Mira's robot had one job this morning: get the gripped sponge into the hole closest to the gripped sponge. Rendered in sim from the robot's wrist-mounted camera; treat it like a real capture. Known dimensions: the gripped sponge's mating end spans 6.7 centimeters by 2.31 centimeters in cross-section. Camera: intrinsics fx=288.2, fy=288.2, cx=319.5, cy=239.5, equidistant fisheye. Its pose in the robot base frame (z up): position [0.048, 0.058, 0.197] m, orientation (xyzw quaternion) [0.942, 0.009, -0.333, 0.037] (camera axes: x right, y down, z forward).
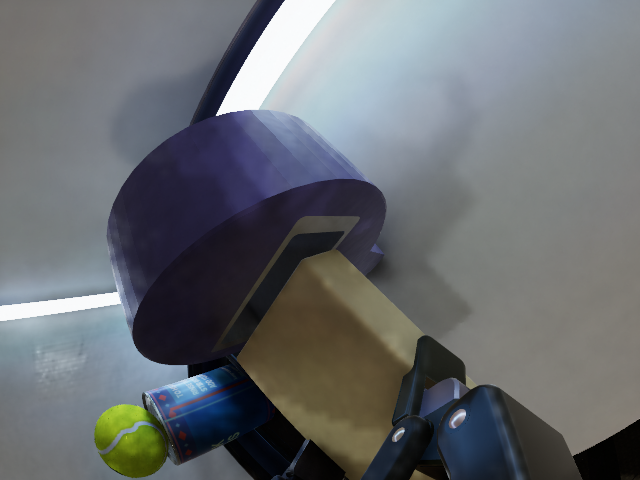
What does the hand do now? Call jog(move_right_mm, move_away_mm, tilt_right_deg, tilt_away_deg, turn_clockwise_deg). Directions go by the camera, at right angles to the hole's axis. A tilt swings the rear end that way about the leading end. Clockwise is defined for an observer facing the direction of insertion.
jog(1.6, -5.5, -8, -2, -1)
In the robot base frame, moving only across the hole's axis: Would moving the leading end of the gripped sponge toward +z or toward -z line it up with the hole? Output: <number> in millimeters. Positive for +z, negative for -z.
2.5
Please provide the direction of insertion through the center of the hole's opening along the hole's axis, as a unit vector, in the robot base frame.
[-0.72, 0.69, 0.00]
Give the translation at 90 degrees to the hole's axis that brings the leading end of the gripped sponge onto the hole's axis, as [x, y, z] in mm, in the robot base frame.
[3.5, 3.7, 2.5]
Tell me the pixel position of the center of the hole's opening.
[275, 295]
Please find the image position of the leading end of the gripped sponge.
[279, 309]
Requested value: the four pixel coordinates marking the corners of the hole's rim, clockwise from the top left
[294, 234], [346, 230], [264, 329], [219, 345]
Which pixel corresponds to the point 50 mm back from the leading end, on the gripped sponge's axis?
[363, 398]
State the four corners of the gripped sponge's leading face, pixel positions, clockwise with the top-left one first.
[301, 257], [336, 246], [266, 341], [234, 359]
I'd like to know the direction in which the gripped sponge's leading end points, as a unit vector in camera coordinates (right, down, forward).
[-0.67, -0.66, 0.33]
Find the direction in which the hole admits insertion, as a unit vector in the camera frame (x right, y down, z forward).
[-0.57, -0.72, 0.40]
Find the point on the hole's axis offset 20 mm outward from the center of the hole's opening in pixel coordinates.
[302, 336]
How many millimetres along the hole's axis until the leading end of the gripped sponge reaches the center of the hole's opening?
4.3 mm
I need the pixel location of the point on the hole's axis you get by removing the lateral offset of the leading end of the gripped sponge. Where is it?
[280, 303]
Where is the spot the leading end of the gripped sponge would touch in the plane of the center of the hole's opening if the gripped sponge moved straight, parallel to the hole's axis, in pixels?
[274, 301]
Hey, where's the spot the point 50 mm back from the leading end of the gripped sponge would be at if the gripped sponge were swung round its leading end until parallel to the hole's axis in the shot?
[350, 409]
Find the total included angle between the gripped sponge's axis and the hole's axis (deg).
8 degrees
